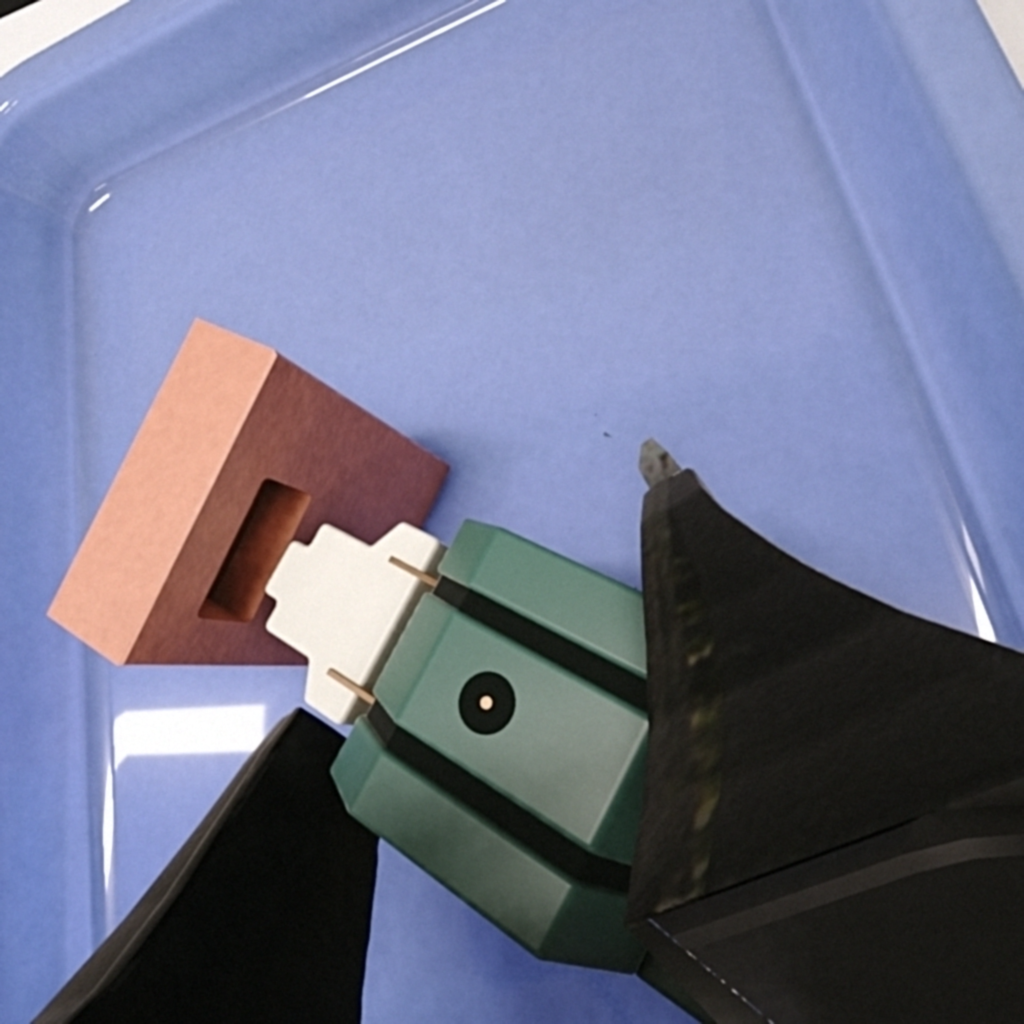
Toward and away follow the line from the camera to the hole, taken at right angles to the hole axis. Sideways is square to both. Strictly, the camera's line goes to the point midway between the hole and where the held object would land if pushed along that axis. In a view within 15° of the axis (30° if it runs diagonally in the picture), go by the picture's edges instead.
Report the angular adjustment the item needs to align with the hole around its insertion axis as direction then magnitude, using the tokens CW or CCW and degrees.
CCW 5
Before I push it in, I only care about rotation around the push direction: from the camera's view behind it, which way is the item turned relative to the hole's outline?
Clockwise
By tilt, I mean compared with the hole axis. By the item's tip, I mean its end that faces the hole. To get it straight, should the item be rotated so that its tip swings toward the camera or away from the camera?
Toward the camera
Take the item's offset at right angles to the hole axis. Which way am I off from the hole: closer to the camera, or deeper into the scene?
Deeper into the scene.
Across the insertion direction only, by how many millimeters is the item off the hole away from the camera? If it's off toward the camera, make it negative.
+3 mm
